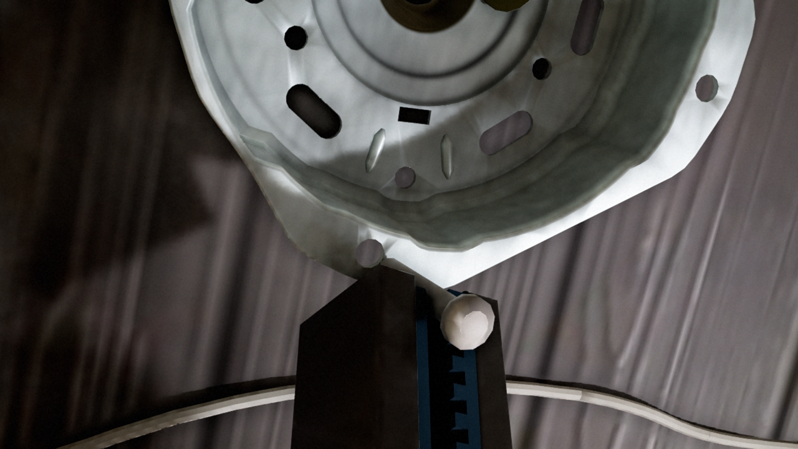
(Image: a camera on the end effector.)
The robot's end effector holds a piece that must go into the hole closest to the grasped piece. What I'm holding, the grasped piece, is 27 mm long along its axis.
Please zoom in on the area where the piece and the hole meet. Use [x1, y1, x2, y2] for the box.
[320, 200, 480, 360]
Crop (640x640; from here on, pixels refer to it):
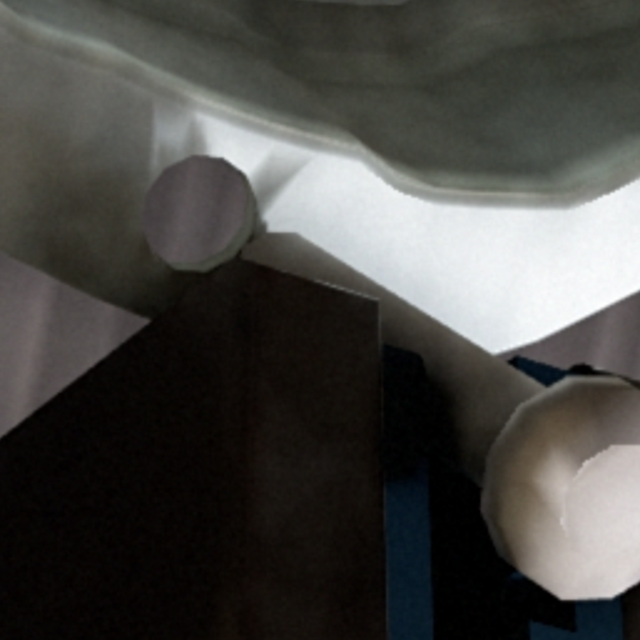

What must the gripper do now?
Tilt the piece's rear end 5° to the left, pivoting on its leading end. Move the piece 2 mm to the left and 2 mm toward the top of the picture. Then slide it straight in.
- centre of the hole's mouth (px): [198, 213]
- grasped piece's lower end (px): [269, 278]
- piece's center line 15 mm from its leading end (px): [443, 392]
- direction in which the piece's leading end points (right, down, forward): [-0.42, -0.23, 0.88]
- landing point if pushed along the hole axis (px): [256, 266]
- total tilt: 5°
